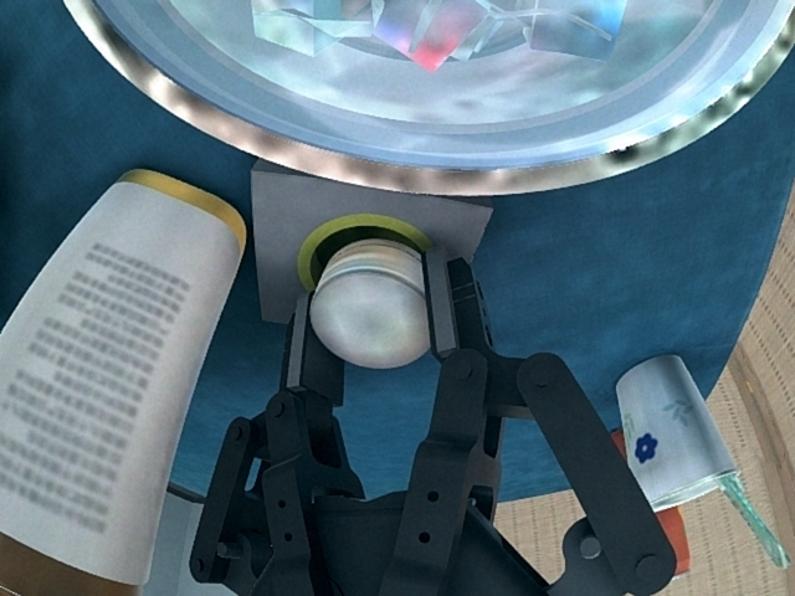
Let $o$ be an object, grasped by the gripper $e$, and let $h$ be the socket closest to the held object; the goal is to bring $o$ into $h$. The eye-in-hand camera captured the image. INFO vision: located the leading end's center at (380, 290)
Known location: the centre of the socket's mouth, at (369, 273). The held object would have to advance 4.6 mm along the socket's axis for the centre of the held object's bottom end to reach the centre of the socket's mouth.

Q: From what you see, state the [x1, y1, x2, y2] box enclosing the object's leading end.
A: [323, 238, 439, 333]
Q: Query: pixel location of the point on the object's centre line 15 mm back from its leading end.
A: (373, 318)
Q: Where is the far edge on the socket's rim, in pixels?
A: (366, 312)
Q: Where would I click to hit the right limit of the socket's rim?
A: (428, 278)
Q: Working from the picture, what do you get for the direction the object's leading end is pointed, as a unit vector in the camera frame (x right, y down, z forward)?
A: [0.10, -0.60, 0.79]
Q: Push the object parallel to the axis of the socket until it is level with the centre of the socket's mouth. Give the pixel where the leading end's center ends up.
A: (380, 281)
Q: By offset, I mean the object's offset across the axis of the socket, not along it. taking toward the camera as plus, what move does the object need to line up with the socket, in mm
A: +3.2 mm
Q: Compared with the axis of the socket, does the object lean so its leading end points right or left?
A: Right
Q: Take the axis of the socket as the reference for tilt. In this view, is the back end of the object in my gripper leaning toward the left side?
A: Yes
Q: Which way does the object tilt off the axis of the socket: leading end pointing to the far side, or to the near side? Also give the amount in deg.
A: Far side, 9 degrees
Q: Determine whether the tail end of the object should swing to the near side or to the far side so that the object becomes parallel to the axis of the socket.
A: Far side
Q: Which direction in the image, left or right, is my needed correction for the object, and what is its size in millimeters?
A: Left, 4.3 mm
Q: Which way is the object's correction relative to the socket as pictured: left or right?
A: Left
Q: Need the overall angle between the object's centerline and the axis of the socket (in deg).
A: 11 degrees
